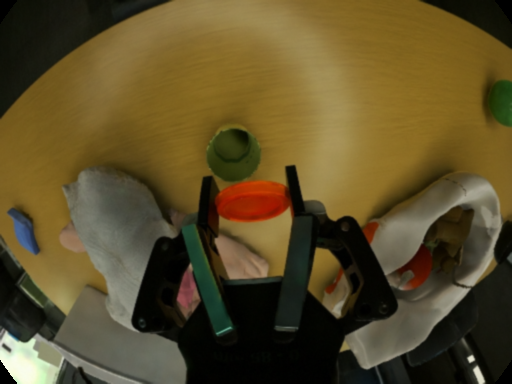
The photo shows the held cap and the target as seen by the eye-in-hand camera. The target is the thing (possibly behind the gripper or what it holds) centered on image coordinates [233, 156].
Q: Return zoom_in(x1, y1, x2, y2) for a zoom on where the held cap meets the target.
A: zoom_in(170, 80, 350, 260)
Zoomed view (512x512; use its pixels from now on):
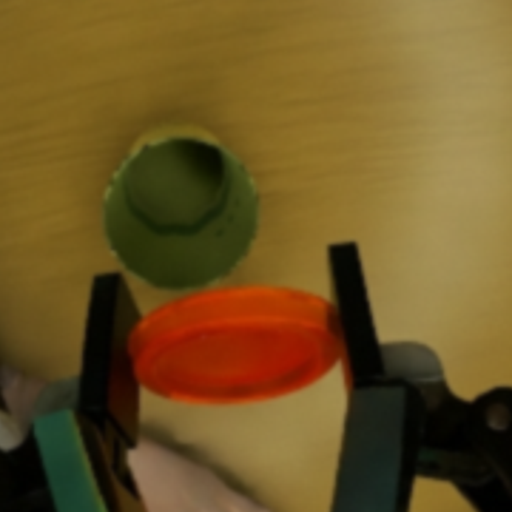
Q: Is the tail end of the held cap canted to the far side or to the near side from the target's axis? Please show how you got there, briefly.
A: If it were straight, the held cap would be seen about 30° from end-on
It's seen about 65° from end-on
Its tail end leans 65 - 30 = 35° to the far side, so its leading end points to the near side
Final answer: Far side
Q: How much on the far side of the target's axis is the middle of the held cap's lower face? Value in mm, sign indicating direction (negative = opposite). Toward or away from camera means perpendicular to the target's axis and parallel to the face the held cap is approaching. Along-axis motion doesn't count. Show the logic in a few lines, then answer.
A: Leading end at (236, 341), target at (180, 217)
Gap along the axis ≈ 35.4 mm
Pushed straight on, it lands at (231, 280)
Its miss has a component of 63.1 px to the far side
Scale that way ≈ 3.27 px/mm
Offset = 63.1 / 3.27 = 19.3 mm
Final answer: 19.3
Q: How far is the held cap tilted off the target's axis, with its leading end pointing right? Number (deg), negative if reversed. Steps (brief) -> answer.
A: Leading end at (236, 341)
10 mm back along its center line: (240, 379)
If it were straight, that would be at (238, 363)
The difference has a component of 3.2 px right
At about 4.37 px/mm, that's 3.2 / 4.37 = 0.7 mm
Its tail end leans asin(0.7 / 10) = 4° that way, so its leading end points left
Final answer: -4
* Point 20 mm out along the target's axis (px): (176, 241)
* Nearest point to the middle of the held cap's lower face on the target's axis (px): (173, 265)
